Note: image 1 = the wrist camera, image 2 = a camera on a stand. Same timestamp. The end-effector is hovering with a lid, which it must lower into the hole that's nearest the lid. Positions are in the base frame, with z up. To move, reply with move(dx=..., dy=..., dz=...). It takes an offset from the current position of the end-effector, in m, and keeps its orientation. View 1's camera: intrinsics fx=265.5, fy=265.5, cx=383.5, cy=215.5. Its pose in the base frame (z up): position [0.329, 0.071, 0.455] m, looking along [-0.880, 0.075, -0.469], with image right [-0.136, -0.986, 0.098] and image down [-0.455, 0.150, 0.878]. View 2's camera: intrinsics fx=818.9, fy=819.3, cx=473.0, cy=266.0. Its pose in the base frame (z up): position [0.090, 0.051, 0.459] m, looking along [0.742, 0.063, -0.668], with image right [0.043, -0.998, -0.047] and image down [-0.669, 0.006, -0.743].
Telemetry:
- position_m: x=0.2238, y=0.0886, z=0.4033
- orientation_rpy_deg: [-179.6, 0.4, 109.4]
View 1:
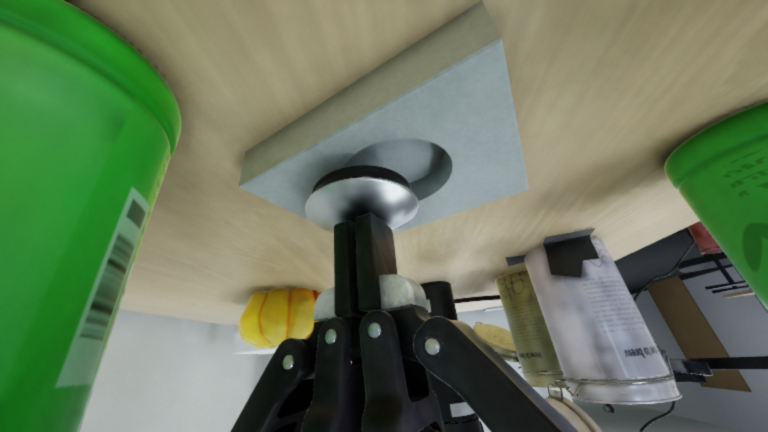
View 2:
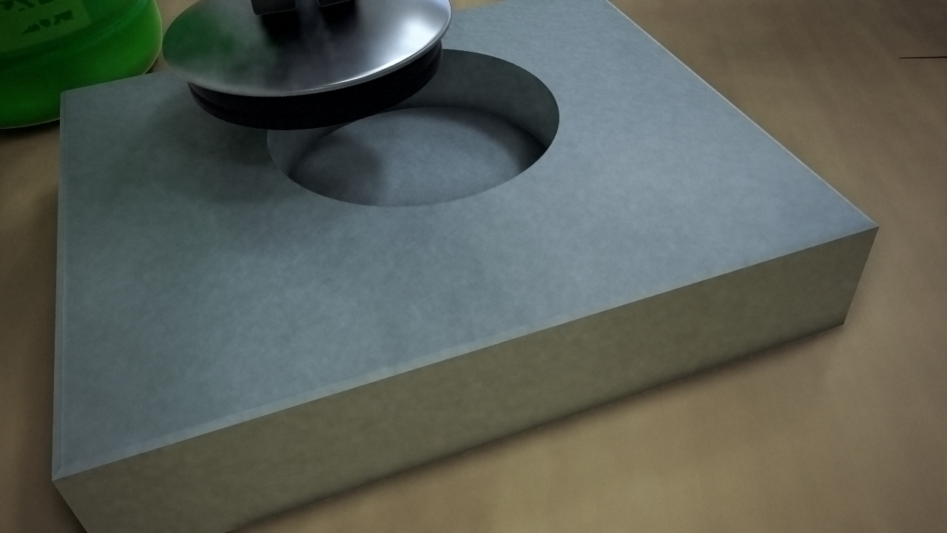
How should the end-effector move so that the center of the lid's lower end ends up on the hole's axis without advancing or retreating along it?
move(dx=-0.0033, dy=-0.0170, dz=0.0000)
